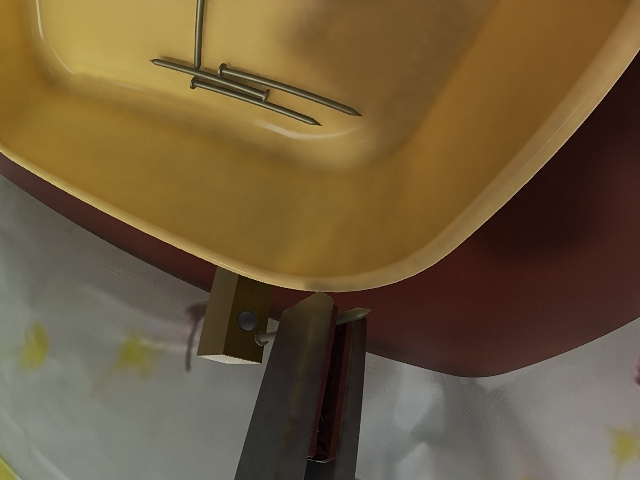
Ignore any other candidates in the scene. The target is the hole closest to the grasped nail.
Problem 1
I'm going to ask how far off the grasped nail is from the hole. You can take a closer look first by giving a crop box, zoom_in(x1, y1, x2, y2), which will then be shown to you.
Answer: zoom_in(200, 280, 300, 380)
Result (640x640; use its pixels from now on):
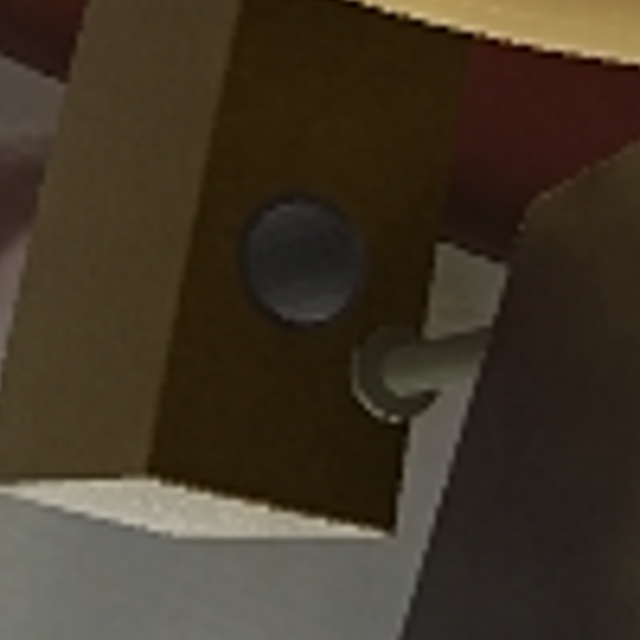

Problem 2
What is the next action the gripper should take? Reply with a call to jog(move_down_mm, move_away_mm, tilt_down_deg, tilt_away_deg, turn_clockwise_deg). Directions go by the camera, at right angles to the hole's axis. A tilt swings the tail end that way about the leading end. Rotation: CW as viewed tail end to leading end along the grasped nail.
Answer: jog(-9.0, 8.1, 1, 0, 0)
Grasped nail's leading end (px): [393, 373]
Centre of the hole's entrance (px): [302, 262]
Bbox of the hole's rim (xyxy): [246, 202, 357, 322]
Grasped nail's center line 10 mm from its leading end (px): [468, 356]
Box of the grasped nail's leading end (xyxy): [350, 327, 435, 419]
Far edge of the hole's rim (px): [355, 249]
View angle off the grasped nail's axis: 26 degrees
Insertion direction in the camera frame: [-0.60, 0.36, 0.71]
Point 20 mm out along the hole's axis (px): [419, 224]
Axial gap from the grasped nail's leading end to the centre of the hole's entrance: 2.62 cm
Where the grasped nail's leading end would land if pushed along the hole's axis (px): [240, 399]
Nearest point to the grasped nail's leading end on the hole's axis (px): [461, 209]
